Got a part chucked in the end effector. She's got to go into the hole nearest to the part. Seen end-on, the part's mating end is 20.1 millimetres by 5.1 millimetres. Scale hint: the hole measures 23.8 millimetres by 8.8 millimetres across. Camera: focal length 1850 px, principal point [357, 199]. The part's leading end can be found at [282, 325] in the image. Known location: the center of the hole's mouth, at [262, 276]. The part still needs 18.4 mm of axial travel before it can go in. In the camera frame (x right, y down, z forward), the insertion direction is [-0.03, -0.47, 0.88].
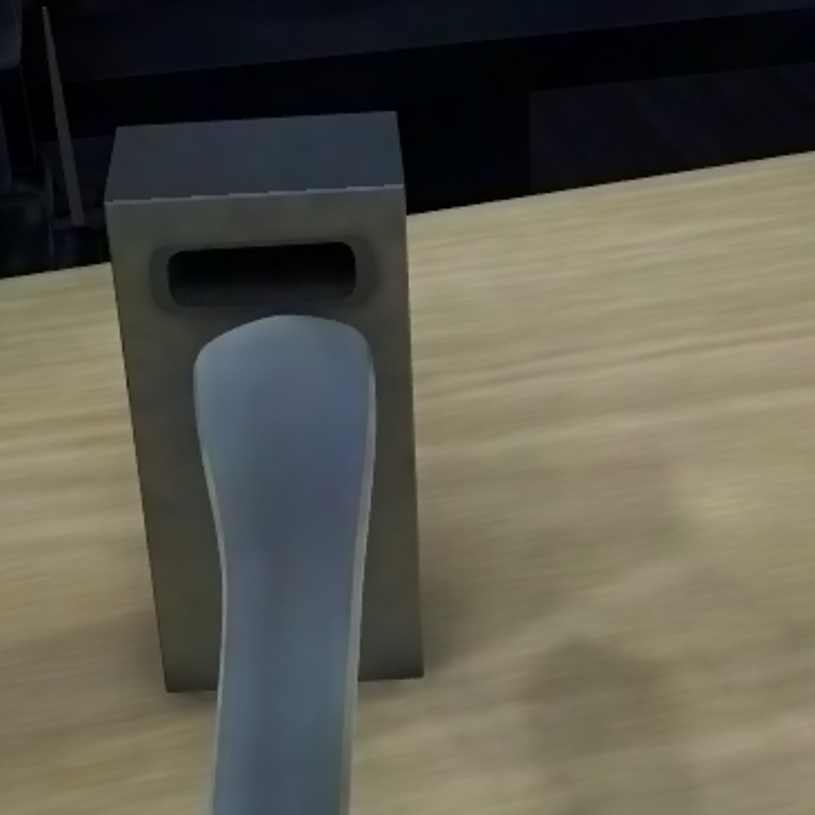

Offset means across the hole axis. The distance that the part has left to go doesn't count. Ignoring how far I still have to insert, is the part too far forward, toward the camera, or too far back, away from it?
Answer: It's too far forward.

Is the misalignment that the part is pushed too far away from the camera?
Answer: No

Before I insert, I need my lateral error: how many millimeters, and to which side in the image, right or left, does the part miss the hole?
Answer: 2.6 mm, right

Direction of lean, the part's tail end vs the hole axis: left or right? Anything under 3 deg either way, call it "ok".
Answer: ok

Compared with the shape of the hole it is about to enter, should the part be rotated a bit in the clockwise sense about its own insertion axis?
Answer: Yes

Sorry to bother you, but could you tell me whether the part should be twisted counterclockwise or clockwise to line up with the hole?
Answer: Clockwise

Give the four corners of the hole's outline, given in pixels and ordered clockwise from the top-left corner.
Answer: [164, 251], [354, 240], [357, 300], [171, 311]

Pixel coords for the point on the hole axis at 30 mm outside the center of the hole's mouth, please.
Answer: [258, 413]

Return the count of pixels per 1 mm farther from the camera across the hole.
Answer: 6.8

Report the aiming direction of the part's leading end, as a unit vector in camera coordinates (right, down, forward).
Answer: [-0.04, -0.47, 0.88]

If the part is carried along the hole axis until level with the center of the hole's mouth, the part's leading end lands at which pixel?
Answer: [283, 247]

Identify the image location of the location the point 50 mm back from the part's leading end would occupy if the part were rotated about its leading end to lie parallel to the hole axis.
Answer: [281, 613]

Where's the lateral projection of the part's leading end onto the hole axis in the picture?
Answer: [260, 356]
